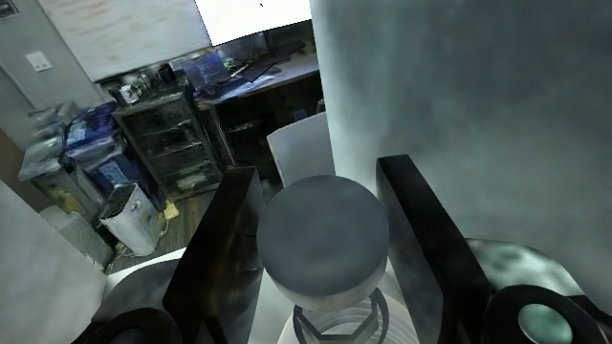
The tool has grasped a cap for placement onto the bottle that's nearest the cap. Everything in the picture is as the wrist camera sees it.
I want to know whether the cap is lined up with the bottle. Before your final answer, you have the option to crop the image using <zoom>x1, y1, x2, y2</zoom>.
<zoom>150, 84, 410, 344</zoom>
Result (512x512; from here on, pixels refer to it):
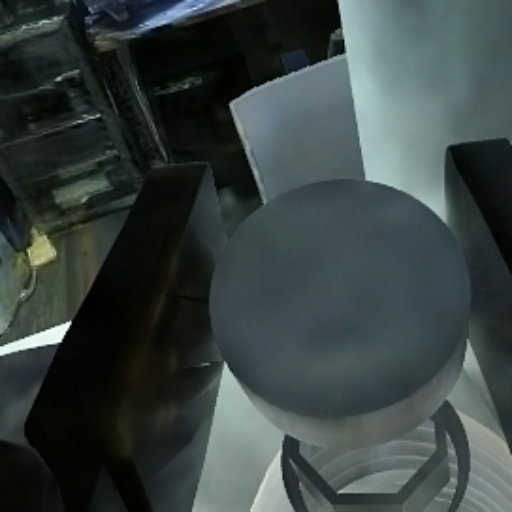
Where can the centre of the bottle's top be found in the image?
(366, 423)
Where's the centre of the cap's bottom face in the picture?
(346, 325)
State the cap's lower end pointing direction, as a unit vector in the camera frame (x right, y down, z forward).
[0.15, 0.60, 0.78]
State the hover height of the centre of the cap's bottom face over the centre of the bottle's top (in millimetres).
19.7 mm
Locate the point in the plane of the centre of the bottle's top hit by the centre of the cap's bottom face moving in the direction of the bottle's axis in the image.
(366, 409)
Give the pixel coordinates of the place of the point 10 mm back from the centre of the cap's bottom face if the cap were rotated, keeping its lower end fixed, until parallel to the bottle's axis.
(333, 271)
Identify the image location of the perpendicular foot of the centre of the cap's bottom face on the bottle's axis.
(345, 340)
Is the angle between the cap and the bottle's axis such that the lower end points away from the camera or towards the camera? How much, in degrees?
away, 11.8°
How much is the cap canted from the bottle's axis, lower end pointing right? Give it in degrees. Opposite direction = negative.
0.0
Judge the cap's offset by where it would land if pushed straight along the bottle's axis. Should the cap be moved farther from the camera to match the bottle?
No
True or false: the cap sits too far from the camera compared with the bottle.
True
